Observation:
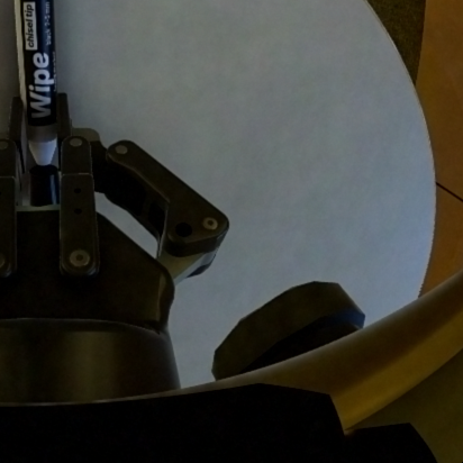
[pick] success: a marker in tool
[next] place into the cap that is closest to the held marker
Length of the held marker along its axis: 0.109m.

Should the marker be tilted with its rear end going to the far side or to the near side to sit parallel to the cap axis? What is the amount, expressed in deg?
Far side, 7°
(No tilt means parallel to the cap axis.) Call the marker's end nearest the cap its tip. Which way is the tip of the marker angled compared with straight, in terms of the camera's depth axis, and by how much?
Away from the camera, 7°
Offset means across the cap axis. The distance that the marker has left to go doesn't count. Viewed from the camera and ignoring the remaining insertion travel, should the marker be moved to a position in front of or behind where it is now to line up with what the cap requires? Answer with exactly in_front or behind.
in_front
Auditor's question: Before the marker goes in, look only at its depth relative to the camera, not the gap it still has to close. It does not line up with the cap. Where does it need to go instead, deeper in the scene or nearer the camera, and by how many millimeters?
Nearer the camera, 3.2 mm
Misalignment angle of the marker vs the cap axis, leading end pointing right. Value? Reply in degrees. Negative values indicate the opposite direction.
0
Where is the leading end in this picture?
(43, 161)
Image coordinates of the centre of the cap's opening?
(43, 170)
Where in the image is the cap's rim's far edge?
(43, 164)
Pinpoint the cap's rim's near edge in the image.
(44, 176)
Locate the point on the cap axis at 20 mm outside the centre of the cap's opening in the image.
(41, 136)
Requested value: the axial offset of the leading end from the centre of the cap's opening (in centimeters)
0.37 cm
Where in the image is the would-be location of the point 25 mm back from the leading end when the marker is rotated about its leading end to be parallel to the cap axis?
(40, 118)
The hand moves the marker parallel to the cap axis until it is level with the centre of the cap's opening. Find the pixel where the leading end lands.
(44, 167)
